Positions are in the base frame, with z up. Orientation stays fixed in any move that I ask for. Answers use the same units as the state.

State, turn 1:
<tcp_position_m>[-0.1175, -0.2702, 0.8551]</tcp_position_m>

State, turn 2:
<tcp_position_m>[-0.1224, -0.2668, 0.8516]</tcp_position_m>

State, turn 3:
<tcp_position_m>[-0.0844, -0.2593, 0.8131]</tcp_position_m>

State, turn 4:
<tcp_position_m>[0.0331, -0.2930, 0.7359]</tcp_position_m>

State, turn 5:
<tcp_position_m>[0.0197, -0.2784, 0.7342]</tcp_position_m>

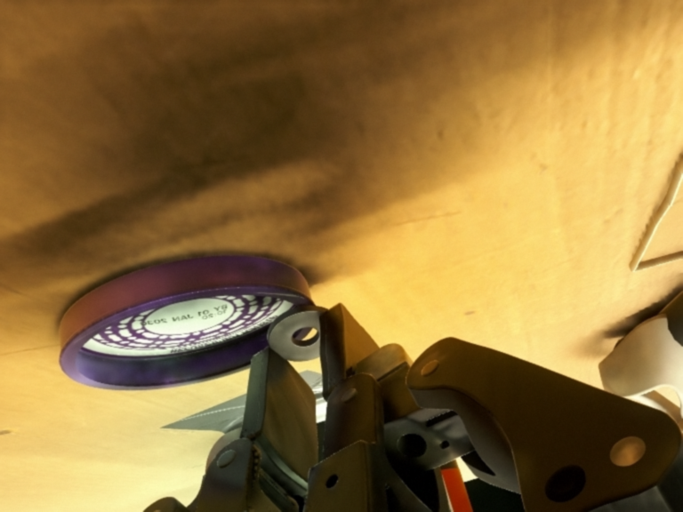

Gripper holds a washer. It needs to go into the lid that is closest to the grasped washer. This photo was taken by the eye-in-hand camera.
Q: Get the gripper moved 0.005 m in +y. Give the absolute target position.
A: [0.0197, -0.2734, 0.7342]

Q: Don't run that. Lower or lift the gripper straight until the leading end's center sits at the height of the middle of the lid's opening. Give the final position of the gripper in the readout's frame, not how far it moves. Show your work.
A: Now at [0.0197, -0.2784, 0.7342]
Move by [0.0000, 0.0000, -0.0043]
x: 0.0197 + 0.0000 = 0.0197
y: -0.2784 + 0.0000 = -0.2784
z: 0.7342 - 0.0043 = 0.7299
Final answer: [0.0197, -0.2784, 0.7299]
